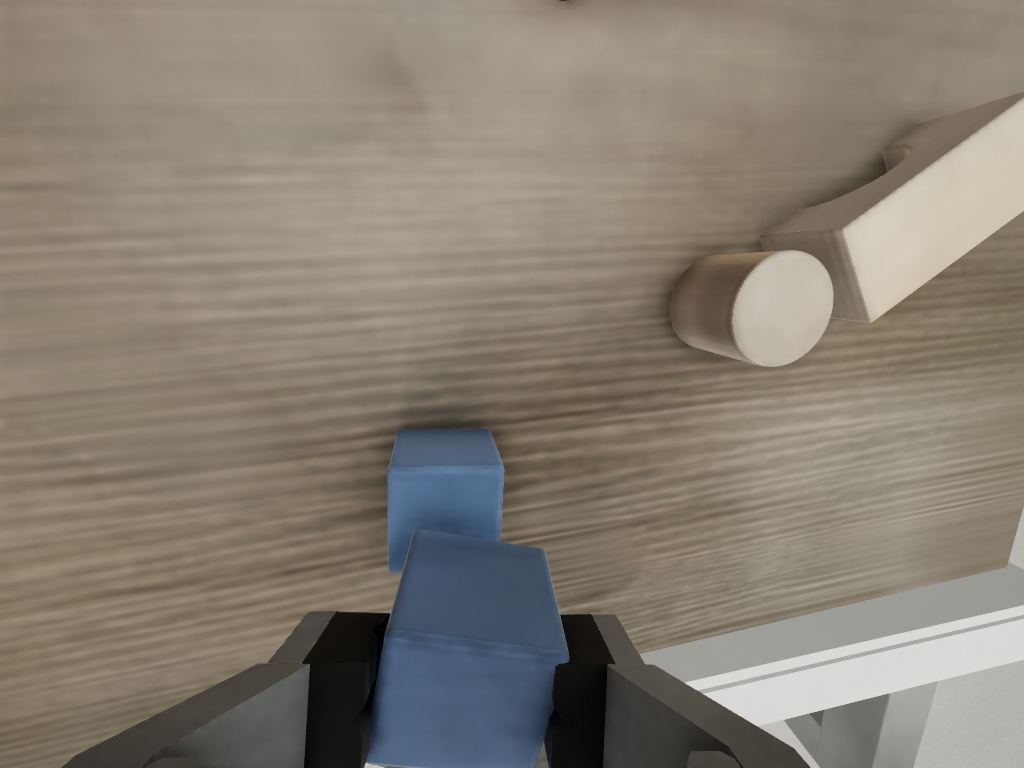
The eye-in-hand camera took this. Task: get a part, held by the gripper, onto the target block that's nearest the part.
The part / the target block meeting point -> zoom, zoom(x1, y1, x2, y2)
zoom(260, 338, 690, 768)
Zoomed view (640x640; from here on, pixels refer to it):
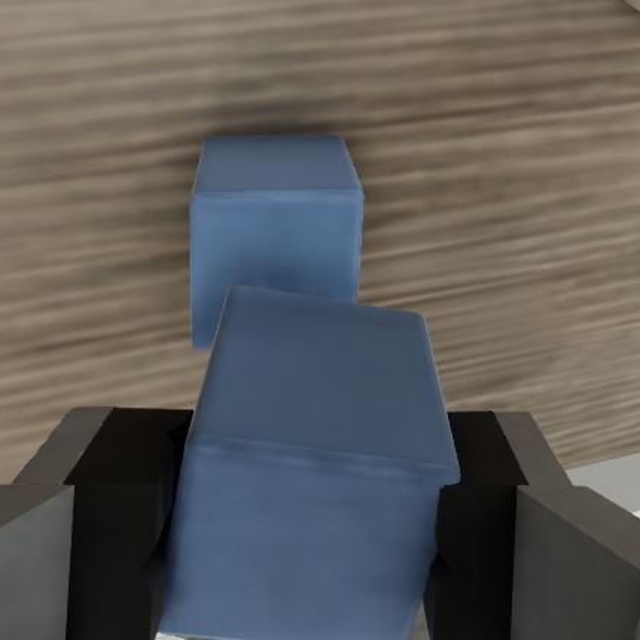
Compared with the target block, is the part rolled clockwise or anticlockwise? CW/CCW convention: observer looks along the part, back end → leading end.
clockwise
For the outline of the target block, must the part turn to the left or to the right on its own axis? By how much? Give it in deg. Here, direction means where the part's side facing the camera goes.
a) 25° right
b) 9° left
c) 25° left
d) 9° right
b
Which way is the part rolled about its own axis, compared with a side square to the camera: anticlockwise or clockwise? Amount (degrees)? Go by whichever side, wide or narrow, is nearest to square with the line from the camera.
8° clockwise
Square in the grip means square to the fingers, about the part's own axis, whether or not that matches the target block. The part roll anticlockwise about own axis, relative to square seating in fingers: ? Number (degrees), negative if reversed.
-9
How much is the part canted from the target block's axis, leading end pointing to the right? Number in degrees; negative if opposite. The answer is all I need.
7
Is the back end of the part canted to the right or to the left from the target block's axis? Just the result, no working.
left
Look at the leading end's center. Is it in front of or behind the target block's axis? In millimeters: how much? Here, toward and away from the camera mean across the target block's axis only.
8.8 mm behind
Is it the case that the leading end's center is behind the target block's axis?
yes
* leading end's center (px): [311, 372]
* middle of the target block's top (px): [277, 274]
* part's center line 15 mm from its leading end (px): [305, 460]
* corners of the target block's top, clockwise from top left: [187, 196], [365, 191], [356, 343], [190, 355]
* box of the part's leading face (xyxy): [201, 278, 426, 455]
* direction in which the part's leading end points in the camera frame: [-0.05, -0.27, 0.96]
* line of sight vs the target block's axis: 33°
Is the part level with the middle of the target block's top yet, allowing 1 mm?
no
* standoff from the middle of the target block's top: 13.4 mm
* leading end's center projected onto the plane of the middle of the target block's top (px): [305, 315]
